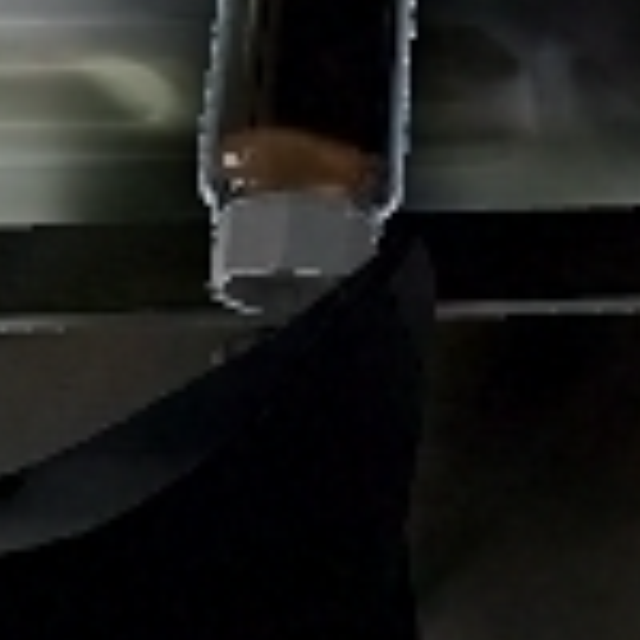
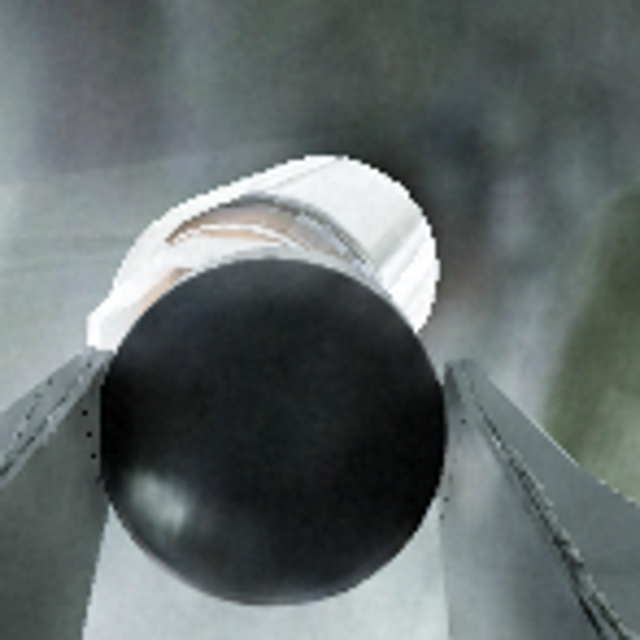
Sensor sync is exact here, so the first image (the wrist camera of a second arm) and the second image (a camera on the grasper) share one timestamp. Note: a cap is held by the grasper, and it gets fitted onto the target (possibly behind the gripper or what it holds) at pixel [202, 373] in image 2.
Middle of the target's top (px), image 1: (292, 294)
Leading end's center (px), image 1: (309, 338)
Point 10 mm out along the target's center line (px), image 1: (287, 343)
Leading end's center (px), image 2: (276, 403)
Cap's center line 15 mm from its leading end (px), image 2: (271, 427)
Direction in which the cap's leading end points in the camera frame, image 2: [0.01, 0.02, 1.00]
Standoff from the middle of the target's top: 6 mm
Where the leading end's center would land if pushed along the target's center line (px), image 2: (286, 391)
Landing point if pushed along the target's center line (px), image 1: (312, 310)
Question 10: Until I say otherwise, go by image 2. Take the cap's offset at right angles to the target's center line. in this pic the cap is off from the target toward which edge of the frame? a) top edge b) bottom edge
b
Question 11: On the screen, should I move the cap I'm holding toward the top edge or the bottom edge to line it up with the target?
top
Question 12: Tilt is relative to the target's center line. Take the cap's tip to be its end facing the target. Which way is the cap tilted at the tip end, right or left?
Left
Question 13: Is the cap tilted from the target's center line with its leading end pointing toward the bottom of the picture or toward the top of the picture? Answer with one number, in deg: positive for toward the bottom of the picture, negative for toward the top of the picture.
5
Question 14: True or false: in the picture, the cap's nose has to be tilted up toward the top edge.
True
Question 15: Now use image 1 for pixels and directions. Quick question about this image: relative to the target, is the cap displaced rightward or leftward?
It's displaced rightward.
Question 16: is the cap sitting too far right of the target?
yes
